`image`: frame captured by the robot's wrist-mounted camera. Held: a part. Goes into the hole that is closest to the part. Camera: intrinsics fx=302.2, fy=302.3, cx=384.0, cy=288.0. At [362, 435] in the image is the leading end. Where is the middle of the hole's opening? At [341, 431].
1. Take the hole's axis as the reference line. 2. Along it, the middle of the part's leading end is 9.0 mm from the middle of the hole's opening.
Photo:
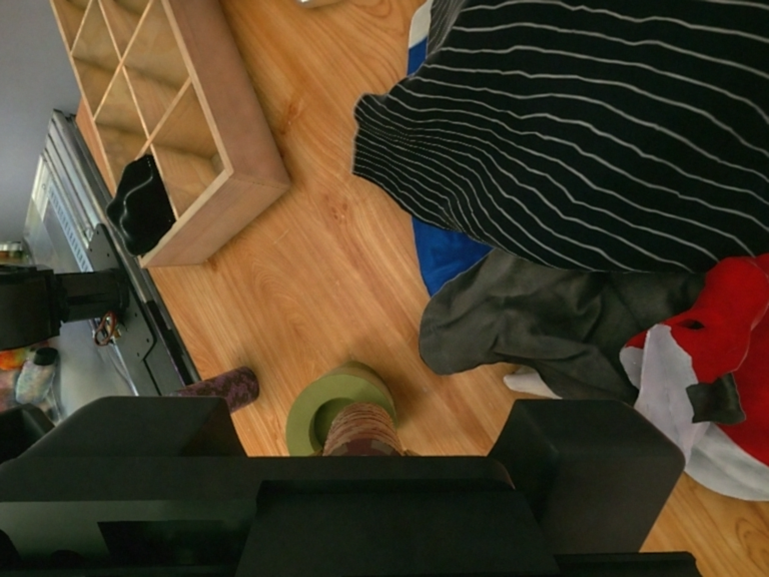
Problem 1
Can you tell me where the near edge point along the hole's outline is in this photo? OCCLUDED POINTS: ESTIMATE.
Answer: [351, 398]

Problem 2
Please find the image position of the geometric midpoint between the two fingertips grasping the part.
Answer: [361, 457]

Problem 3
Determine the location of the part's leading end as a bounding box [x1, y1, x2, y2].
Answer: [329, 401, 394, 470]

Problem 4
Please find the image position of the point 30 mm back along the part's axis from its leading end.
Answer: [362, 455]

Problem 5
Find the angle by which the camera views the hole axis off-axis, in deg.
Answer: 19°

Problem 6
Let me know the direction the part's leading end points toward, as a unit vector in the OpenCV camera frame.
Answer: [-0.08, 0.15, 0.99]

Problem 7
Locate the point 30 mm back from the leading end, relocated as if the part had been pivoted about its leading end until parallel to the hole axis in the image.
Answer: [358, 456]

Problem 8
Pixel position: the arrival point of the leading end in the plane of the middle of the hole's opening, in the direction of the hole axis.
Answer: [363, 430]

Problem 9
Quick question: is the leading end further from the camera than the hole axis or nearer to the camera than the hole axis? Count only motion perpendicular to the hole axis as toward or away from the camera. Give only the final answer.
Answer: nearer

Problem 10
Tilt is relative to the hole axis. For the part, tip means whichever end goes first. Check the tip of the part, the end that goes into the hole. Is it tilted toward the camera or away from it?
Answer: Away from it

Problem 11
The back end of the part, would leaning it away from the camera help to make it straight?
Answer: Yes

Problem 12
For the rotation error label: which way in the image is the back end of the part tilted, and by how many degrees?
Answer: Right, 4°

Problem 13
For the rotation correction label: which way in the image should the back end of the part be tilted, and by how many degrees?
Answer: Left, 4°
